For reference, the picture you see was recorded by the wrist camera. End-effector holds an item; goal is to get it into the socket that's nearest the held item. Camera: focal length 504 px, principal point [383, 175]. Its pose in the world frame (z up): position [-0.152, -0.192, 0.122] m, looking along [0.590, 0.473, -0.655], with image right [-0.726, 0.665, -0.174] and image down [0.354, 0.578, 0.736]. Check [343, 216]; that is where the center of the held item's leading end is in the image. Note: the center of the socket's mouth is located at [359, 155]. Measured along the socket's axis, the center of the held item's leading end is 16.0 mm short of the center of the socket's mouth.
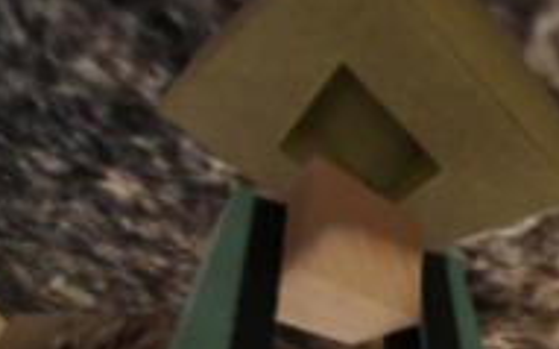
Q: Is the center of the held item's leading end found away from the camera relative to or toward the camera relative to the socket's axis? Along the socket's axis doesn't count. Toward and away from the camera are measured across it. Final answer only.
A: away
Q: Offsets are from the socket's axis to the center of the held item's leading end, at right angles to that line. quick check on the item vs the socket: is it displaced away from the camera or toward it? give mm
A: away from the camera, 7 mm
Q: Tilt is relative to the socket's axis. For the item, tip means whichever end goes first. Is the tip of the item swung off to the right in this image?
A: No.
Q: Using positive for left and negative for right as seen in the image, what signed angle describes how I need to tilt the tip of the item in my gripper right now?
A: -7.0°
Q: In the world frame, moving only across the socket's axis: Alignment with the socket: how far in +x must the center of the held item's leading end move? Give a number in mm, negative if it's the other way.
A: -6
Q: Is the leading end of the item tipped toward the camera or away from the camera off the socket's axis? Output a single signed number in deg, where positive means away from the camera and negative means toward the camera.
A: -8.3
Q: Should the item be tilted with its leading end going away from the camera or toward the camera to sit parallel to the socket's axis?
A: away
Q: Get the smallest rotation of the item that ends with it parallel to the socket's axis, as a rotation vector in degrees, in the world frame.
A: [10, -3, 0]
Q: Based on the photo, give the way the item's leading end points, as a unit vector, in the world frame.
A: [-0.05, -0.18, -0.98]
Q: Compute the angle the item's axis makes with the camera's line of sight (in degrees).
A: 63.2°
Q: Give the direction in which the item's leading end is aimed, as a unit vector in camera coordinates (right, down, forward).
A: [0.09, -0.84, 0.53]
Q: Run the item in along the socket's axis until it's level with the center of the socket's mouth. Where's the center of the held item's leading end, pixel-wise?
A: [356, 172]
